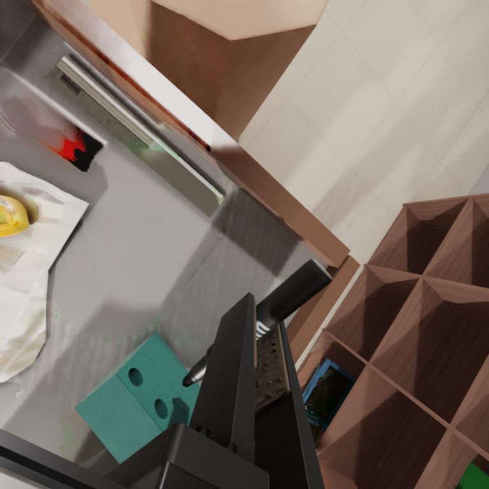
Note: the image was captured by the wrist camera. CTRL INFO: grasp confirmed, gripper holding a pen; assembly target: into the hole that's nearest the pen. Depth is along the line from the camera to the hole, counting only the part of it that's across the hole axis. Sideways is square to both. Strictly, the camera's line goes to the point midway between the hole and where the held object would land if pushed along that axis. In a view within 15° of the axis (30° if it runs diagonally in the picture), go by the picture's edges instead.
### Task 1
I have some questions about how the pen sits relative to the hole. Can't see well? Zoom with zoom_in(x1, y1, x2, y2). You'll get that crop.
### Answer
zoom_in(120, 350, 220, 450)
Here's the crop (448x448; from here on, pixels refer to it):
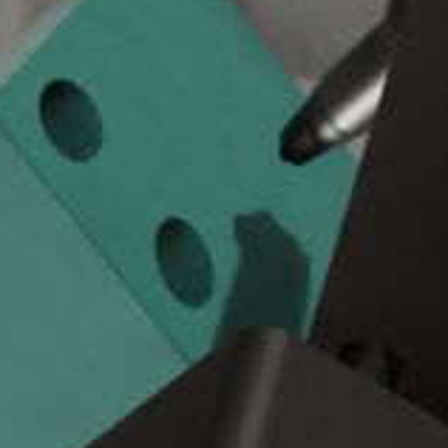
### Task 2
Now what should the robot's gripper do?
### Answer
Tilt the pen's tail end 25 degrees away from the viewer, pivoting on its leading end. Shift the pen 2.1 mm toward the bottom of the picture and 7.5 mm toward the viewer. Then guide it straight in.
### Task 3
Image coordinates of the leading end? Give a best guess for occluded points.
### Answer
[282, 155]
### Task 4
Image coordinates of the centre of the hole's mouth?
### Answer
[185, 261]
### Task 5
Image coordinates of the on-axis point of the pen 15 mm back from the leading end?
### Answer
[341, 105]
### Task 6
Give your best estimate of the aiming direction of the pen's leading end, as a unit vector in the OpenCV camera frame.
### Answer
[-0.67, 0.69, 0.28]
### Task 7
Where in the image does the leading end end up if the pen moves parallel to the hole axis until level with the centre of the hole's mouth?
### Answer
[201, 226]
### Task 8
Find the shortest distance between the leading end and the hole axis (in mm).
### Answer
7.8
